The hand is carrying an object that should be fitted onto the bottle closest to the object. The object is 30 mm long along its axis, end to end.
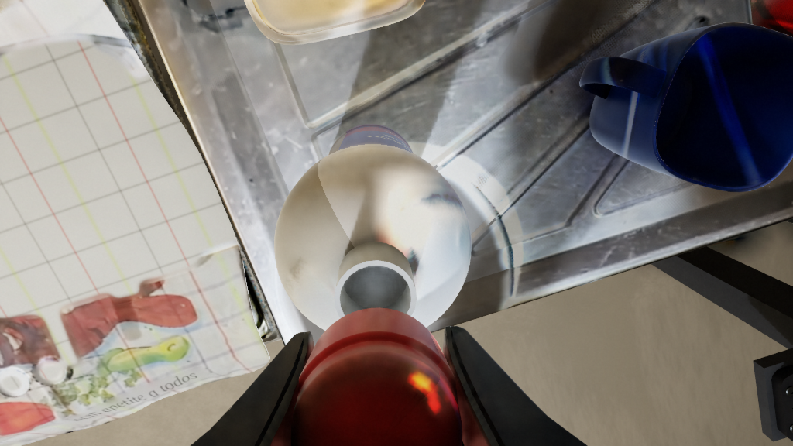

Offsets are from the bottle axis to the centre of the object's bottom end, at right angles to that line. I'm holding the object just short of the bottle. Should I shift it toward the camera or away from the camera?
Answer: I should shift it toward the camera.
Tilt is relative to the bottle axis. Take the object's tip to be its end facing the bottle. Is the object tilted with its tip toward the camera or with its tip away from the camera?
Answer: It's tilted 15° with its tip away from the camera.
